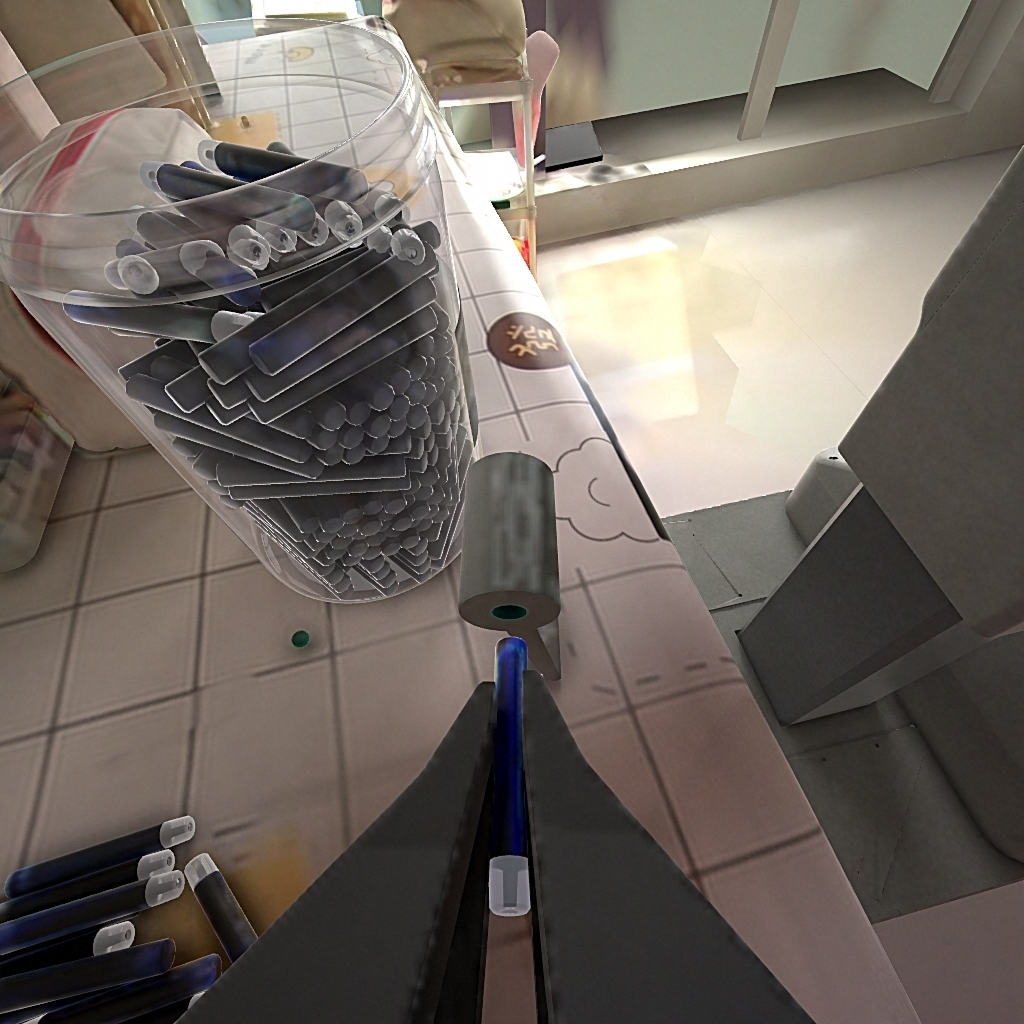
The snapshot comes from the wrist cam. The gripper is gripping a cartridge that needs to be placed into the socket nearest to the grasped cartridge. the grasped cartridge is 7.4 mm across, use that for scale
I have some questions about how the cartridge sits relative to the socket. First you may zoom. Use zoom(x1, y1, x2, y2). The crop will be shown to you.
zoom(420, 470, 700, 750)
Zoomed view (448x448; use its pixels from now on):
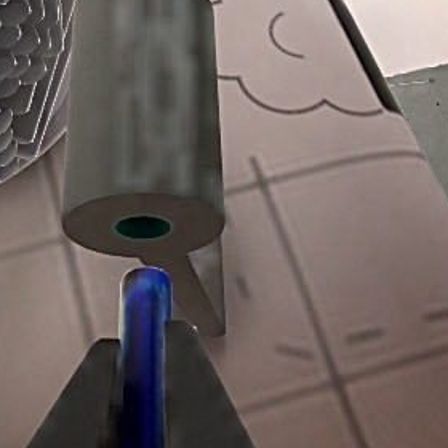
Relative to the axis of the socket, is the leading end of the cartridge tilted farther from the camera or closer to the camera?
farther
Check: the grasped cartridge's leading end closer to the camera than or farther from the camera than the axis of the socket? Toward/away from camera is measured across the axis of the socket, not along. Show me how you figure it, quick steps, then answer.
Leading end at (146, 279), socket at (143, 227)
Gap along the axis ≈ 11.7 mm
Pushed straight in, it lands at (146, 205)
Its miss has a component of 22.6 px closer to the camera
Scale that way ≈ 2.63 px/mm
Offset = 22.6 / 2.63 = 8.6 mm
Answer: closer
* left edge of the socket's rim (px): (114, 227)
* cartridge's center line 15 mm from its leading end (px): (145, 375)
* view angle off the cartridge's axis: 56 degrees
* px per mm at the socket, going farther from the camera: 2.5
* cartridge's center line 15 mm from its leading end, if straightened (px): (146, 386)
